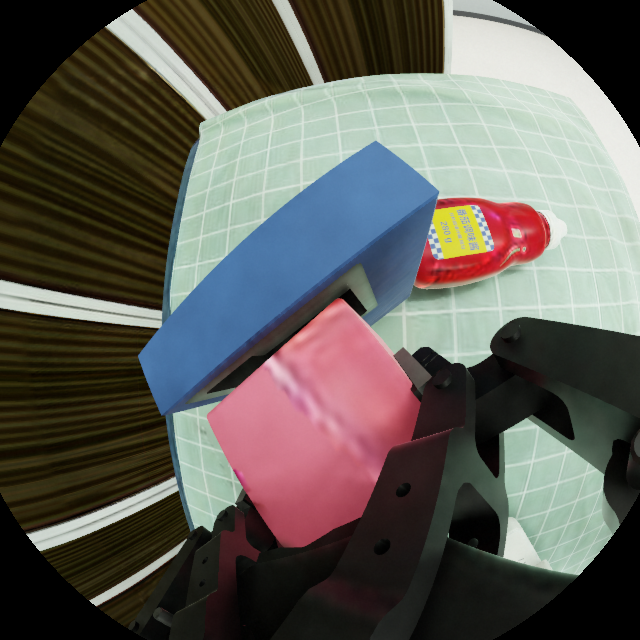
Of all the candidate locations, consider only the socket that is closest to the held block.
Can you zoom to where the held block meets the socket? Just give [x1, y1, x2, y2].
[120, 230, 410, 520]
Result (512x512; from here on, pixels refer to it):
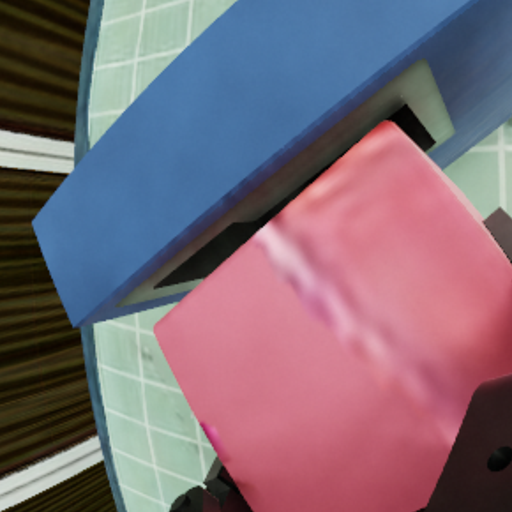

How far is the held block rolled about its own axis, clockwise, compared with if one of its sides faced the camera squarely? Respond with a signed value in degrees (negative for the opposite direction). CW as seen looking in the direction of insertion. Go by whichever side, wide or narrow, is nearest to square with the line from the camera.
-20

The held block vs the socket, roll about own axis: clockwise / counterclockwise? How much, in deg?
0°

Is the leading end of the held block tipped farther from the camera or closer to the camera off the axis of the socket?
Farther

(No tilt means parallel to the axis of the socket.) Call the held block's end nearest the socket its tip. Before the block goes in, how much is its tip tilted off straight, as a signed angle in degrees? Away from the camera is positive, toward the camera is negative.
+11°

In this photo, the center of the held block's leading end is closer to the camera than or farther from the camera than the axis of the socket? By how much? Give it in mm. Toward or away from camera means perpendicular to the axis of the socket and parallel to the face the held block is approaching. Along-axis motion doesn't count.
Can't tell exactly from this view: probably between 8.0 mm closer and 2.0 mm farther. A closer look or another angle would help.

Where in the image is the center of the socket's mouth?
(317, 205)

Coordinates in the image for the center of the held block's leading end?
(326, 247)

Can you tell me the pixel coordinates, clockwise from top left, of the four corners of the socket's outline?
(149, 290), (397, 92), (436, 143), (279, 260)

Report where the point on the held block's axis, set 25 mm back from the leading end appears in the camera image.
(379, 325)

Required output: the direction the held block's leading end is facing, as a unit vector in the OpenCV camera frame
[-0.55, -0.72, 0.42]

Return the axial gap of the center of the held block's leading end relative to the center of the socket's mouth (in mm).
11.5

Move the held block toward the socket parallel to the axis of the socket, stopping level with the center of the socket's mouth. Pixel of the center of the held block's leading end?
(302, 211)
